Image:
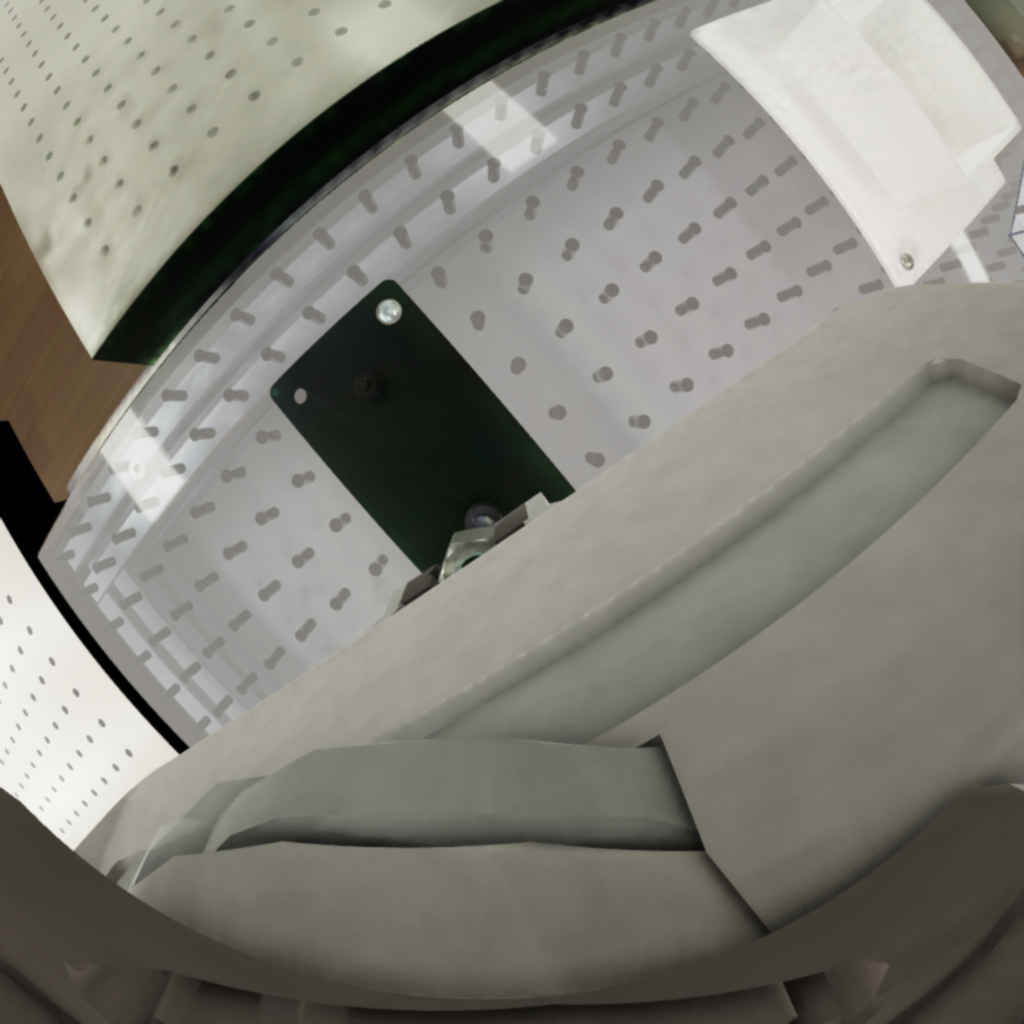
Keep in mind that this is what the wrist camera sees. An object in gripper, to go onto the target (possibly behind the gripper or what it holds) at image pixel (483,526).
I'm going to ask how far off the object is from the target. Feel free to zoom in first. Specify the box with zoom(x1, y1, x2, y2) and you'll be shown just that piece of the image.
zoom(420, 480, 570, 630)
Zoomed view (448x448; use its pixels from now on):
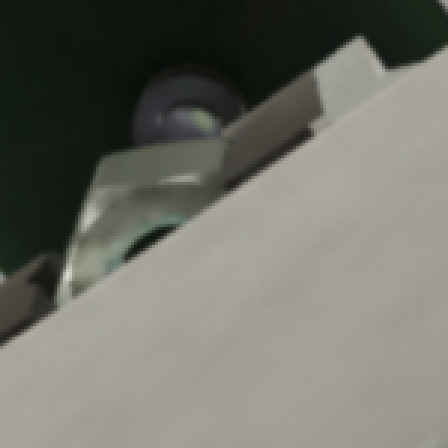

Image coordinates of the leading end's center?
(181, 243)

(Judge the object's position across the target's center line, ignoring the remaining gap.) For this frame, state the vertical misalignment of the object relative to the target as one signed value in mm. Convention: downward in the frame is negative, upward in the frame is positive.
+2.3 mm

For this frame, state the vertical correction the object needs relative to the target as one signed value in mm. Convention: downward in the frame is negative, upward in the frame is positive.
-2.3 mm

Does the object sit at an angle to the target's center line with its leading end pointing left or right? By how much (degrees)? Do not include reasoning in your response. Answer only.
left, 0.5°

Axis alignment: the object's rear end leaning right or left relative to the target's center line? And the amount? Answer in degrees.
right, 0.5°

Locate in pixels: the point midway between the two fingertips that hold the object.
(191, 249)

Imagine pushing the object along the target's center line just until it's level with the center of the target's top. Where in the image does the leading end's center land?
(192, 121)

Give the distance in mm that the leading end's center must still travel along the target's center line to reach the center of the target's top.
Unclear when looking along the axis: probably 43 to 63 mm. A side view would help.

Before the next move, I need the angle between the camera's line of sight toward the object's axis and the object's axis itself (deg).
20.9°

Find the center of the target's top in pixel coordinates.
(188, 139)
